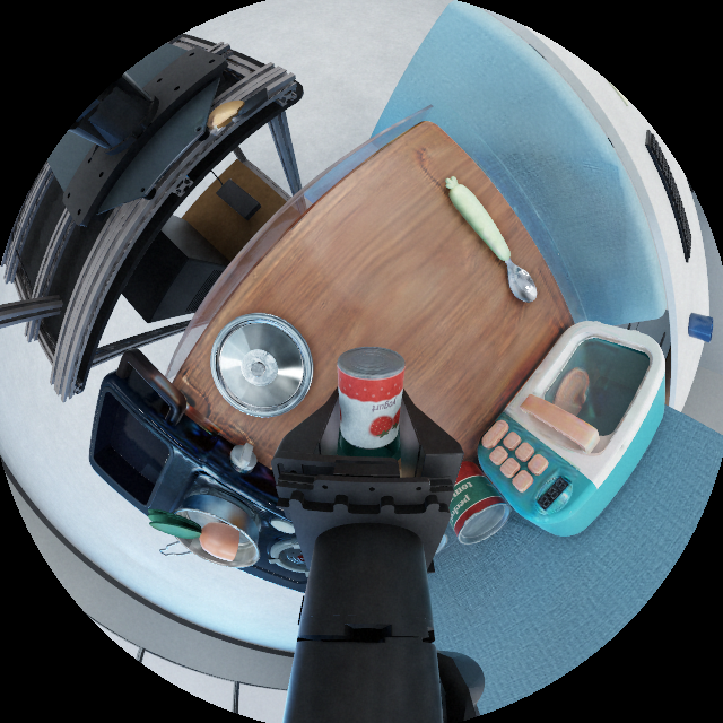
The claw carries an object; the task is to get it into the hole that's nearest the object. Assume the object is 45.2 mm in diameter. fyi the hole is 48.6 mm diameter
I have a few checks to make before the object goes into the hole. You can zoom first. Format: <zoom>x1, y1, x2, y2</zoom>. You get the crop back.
<zoom>250, 320, 430, 500</zoom>
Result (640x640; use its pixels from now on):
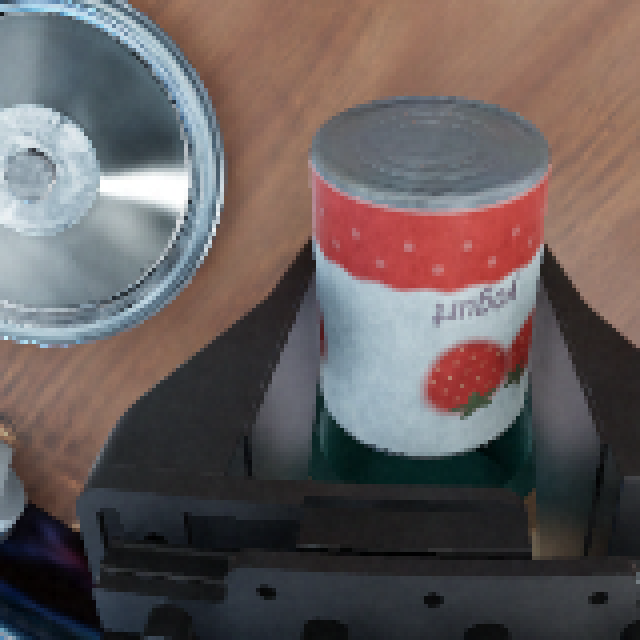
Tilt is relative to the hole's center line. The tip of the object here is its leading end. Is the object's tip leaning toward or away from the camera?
It's leaning toward the camera.
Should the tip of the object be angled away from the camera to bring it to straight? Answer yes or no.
yes
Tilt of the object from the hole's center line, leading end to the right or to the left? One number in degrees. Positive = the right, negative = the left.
-1.0
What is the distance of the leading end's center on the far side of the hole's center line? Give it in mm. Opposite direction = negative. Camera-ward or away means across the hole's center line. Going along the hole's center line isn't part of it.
3.0
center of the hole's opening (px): (426, 425)
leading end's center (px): (423, 387)
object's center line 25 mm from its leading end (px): (426, 298)
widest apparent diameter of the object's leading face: 200 px
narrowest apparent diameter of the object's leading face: 133 px
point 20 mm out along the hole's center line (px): (426, 362)
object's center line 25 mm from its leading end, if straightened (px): (424, 302)
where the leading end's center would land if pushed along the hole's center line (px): (423, 415)
